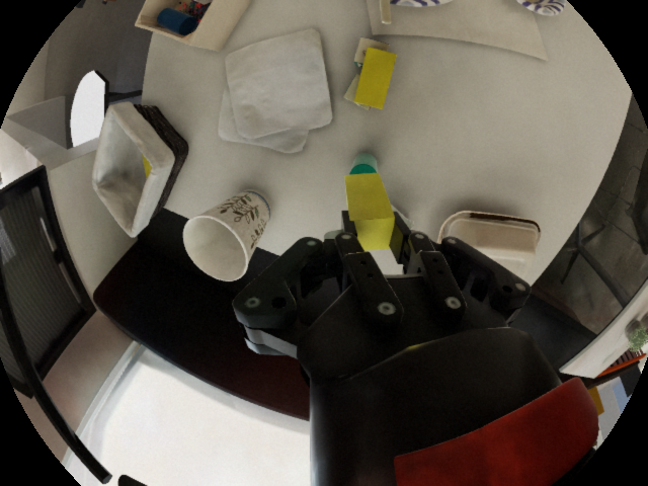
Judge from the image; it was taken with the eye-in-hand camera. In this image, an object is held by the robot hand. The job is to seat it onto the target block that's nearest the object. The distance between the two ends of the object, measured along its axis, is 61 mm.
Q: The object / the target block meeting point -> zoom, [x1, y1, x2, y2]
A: [310, 150, 420, 260]
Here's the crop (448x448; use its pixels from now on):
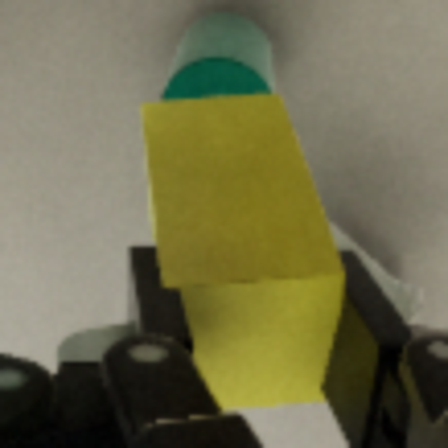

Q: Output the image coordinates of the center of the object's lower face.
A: [213, 155]

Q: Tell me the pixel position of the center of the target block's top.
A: [217, 113]

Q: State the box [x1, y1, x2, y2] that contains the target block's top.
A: [160, 57, 275, 167]

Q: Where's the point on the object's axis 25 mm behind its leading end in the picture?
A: [228, 223]

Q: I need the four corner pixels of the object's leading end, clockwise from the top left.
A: [139, 101], [280, 91], [279, 206], [149, 216]

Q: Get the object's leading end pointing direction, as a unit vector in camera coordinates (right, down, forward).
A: [0.01, -0.70, 0.71]

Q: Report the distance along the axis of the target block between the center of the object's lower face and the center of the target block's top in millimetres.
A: Hard to tell at this size: roughly 25 to 50 mm. A closer look would help.

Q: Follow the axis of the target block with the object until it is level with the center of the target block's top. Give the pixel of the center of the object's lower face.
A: [217, 114]

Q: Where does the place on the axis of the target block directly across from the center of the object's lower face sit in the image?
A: [212, 154]

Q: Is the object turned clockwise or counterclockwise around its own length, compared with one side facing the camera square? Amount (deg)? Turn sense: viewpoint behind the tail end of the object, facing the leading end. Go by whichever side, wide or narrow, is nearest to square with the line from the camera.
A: 9° clockwise

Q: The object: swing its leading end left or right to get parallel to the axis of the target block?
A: right

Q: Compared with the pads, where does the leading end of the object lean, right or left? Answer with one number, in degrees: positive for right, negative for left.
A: 1

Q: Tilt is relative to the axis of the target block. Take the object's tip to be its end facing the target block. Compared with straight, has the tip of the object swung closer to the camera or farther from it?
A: closer

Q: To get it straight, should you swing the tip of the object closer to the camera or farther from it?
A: farther

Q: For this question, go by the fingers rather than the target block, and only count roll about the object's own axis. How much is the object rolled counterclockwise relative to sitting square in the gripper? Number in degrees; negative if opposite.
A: 7

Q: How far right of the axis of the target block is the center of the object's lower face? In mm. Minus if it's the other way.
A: 0.1
